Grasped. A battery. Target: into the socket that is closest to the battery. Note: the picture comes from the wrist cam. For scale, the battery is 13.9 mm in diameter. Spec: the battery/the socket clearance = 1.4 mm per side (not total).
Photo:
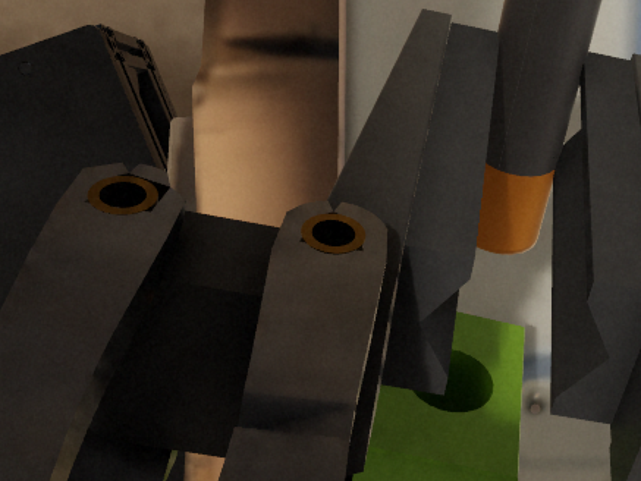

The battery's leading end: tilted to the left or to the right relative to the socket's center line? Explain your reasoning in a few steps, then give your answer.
Leading end at (495, 238)
30 mm back along its center line: (533, 83)
If it were straight, that would be at (544, 85)
The difference has a component of 11.4 px to the left
At about 6.47 px/mm, that's 11.4 / 6.47 = 1.8 mm
Its tail end leans asin(1.8 / 30) = 3° that way, so its leading end points to the right
=> right
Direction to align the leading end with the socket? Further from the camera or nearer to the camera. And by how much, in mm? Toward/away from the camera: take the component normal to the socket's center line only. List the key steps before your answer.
Leading end at (495, 238), socket at (450, 379)
Gap along the axis ≈ 32.6 mm
Pushed straight in, it lands at (453, 372)
Its miss has a component of 7.8 px further from the camera
Scale that way ≈ 3.62 px/mm
Offset = 7.8 / 3.62 = 2.2 mm
=> nearer, 2.2 mm
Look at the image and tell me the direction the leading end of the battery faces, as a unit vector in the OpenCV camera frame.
[-0.21, 0.79, 0.57]
